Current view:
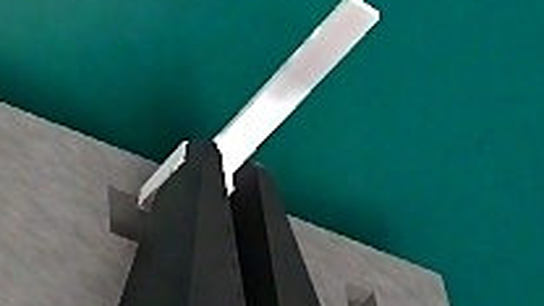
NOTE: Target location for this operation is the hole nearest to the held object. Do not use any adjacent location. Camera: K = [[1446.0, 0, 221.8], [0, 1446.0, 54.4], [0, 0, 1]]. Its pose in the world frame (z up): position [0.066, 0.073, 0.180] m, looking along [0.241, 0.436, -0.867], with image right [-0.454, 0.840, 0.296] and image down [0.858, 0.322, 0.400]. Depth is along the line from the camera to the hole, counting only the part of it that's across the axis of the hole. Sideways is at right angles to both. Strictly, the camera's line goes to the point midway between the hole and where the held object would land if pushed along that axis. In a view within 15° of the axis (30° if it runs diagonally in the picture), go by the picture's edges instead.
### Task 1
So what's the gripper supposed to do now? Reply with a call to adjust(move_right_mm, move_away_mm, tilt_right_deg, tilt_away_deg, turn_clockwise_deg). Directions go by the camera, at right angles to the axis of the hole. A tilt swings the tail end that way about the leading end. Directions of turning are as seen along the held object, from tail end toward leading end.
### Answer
adjust(-0.3, -0.3, -1, 0, -12)
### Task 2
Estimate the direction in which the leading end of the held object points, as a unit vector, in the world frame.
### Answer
[0.93, -0.05, -0.35]
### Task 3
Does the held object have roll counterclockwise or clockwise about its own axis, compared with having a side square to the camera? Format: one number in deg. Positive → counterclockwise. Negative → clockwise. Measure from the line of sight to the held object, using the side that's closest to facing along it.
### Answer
22
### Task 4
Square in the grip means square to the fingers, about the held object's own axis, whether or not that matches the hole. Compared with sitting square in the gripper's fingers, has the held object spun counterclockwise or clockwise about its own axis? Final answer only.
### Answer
Clockwise
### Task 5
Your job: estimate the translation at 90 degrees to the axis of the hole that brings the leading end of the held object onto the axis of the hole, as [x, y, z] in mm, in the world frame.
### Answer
[0.0, -0.4, 0.0]
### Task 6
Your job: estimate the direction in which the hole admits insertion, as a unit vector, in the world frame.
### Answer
[0.94, -0.04, -0.35]
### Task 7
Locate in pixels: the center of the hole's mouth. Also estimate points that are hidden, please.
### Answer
(156, 226)
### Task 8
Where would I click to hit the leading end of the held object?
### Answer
(171, 215)
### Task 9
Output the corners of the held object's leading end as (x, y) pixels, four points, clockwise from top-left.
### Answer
(141, 188), (204, 224), (202, 243), (137, 206)
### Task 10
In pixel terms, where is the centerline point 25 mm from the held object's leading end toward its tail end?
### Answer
(341, 35)
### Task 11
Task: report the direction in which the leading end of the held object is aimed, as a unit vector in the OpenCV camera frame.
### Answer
[-0.57, 0.64, 0.51]
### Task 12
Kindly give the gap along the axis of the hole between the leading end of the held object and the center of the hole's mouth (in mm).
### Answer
2 mm
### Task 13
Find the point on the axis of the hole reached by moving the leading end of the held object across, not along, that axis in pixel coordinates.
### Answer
(167, 214)
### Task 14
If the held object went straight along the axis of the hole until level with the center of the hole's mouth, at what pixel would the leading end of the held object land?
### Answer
(160, 227)
